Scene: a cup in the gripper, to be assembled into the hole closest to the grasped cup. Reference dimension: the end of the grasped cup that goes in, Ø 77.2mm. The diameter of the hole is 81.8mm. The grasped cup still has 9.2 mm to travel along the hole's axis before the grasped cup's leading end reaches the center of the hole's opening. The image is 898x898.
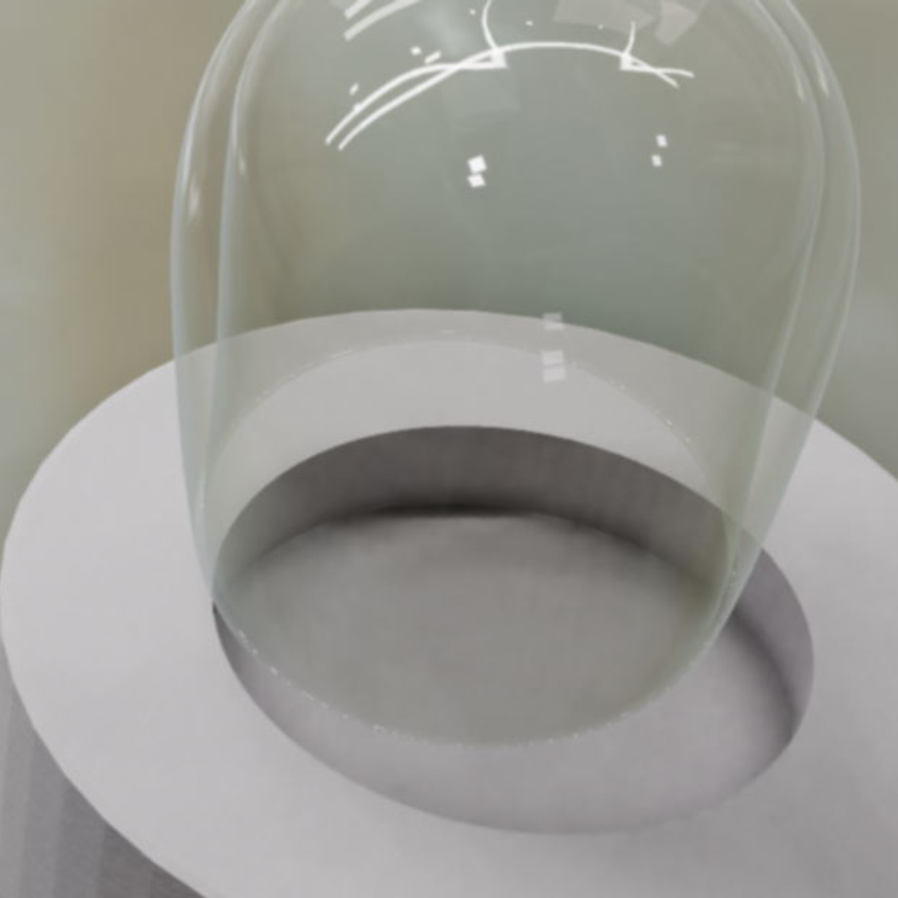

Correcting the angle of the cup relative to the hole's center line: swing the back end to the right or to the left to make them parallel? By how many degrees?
1° right
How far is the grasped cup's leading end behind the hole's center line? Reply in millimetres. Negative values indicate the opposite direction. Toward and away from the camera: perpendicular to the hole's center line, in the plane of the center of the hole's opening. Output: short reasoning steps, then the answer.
Leading end at [466, 533], hole at [514, 617]
Gap along the axis ≈ 9.2 mm
Pushed straight in, it lands at [456, 585]
Its miss has a component of 19.9 px away from the viewer
Scale that way ≈ 4.8 px/mm
Offset = 19.9 / 4.8 = 4.1 mm
Final answer: +4.1
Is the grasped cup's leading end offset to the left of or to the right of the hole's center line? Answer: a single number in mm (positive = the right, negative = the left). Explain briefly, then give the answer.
Leading end at [466, 533], hole at [514, 617]
Gap along the axis ≈ 9.2 mm
Pushed straight in, it lands at [456, 585]
Its miss has a component of 63.3 px to the left
Scale that way ≈ 7.4 px/mm
Offset = 63.3 / 7.4 = 8.6 mm
Final answer: -8.6
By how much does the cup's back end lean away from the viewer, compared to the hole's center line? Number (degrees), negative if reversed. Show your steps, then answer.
Leading end at [466, 533]
50 mm back along its center line: [507, 270]
If it were straight, that would be at [525, 230]
The difference has a component of 38.5 px toward the viewer
At about 4.63 px/mm, that's 38.5 / 4.63 = 8.3 mm
Its back end leans asin(8.3 / 50) = 10° that way, so its leading end points away from the viewer
Final answer: -10
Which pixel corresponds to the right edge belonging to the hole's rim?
[813, 677]
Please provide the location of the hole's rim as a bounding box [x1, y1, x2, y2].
[213, 425, 814, 834]
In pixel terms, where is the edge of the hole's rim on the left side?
[217, 556]
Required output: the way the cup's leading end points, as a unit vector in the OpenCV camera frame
[-0.07, 0.64, 0.76]
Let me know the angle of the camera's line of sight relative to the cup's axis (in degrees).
41
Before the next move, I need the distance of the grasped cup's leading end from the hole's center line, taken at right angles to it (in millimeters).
9.5
